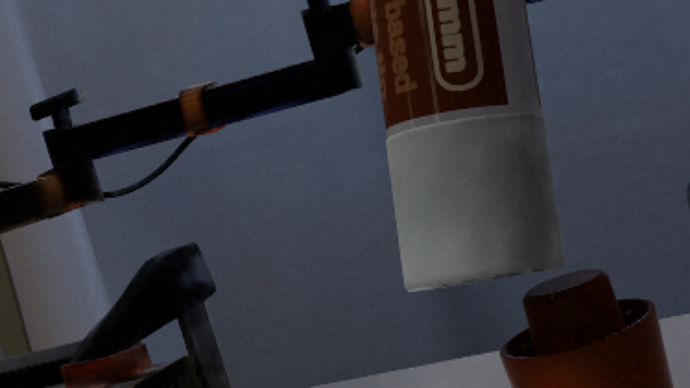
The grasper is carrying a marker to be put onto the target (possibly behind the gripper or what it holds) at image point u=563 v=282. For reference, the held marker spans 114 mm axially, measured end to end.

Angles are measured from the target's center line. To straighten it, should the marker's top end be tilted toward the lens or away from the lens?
Toward the lens, 12 degrees.
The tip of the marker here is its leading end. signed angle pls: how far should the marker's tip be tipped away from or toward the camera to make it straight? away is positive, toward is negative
+12°
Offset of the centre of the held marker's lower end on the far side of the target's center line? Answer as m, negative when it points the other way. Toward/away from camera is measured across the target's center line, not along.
-0.0040
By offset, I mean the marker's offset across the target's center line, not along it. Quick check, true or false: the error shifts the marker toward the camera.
True
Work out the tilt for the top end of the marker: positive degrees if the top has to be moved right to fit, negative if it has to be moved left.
-8°
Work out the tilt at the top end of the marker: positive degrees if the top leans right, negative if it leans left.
+8°
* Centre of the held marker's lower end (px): x=486, y=279
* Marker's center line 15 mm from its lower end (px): x=467, y=142
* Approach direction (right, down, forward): [0.28, 0.96, 0.03]
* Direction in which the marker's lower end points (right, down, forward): [0.16, 0.97, -0.19]
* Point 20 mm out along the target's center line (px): x=512, y=110
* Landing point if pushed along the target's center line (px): x=496, y=311
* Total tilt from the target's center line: 14 degrees
